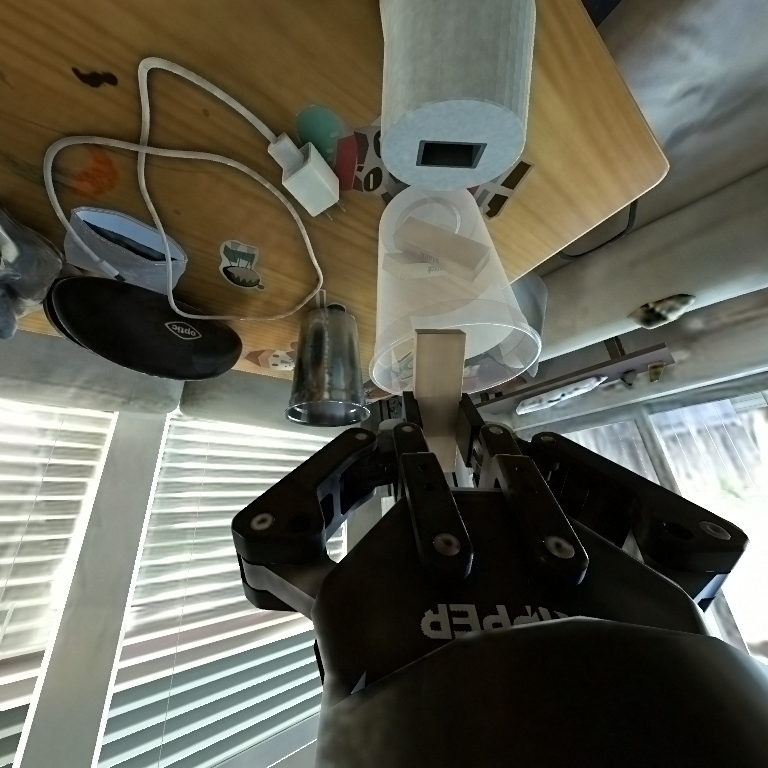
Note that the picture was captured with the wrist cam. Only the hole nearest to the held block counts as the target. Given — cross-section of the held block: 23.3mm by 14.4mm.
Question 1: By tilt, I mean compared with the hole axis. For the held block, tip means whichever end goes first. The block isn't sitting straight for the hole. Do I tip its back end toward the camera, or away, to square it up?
Toward
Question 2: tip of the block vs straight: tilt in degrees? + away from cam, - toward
-13°
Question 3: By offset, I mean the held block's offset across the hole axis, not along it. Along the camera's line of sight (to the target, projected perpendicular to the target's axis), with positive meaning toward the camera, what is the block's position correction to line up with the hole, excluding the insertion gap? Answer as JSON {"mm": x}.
{"mm": 4.2}
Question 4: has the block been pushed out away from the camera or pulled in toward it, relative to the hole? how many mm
pushed out away from the camera, 4.2 mm
